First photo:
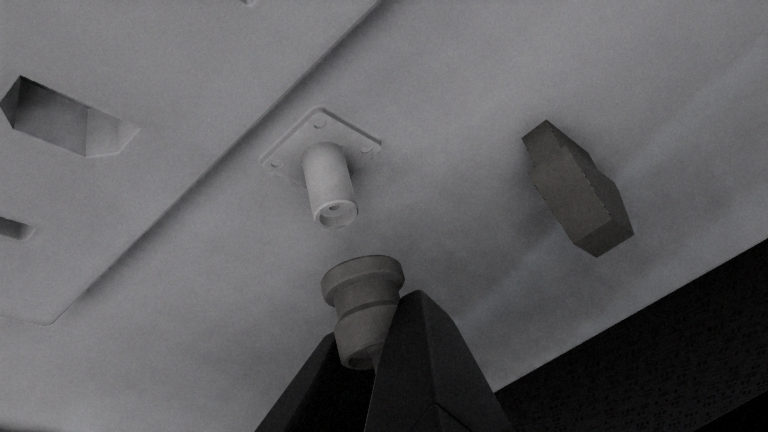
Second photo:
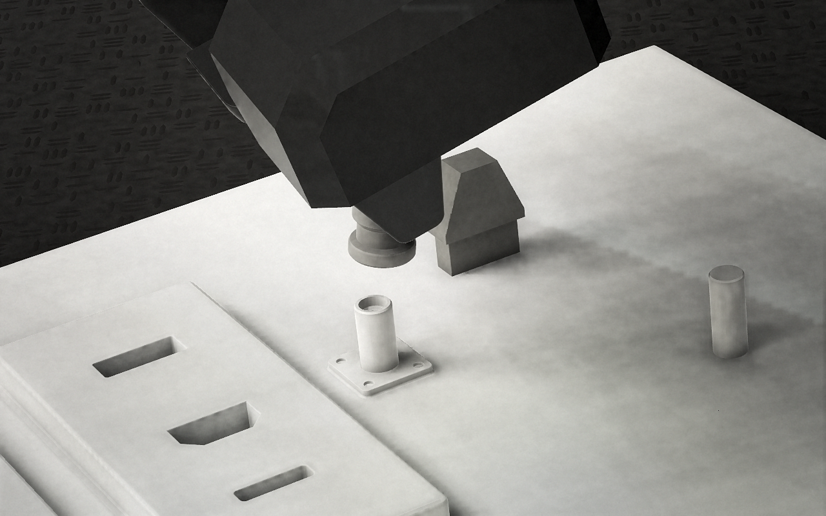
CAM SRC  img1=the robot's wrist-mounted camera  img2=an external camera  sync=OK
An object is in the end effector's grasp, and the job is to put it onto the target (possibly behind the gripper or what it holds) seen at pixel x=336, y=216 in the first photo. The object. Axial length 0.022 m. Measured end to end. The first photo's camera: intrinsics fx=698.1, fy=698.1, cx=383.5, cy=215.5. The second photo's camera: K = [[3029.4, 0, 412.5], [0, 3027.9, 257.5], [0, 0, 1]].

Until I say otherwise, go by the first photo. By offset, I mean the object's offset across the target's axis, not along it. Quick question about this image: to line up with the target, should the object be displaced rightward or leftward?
It should be displaced leftward.

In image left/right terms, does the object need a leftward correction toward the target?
Yes

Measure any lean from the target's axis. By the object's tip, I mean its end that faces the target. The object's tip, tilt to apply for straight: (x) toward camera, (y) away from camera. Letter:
y

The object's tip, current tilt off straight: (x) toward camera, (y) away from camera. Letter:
x

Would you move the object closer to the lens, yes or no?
Yes
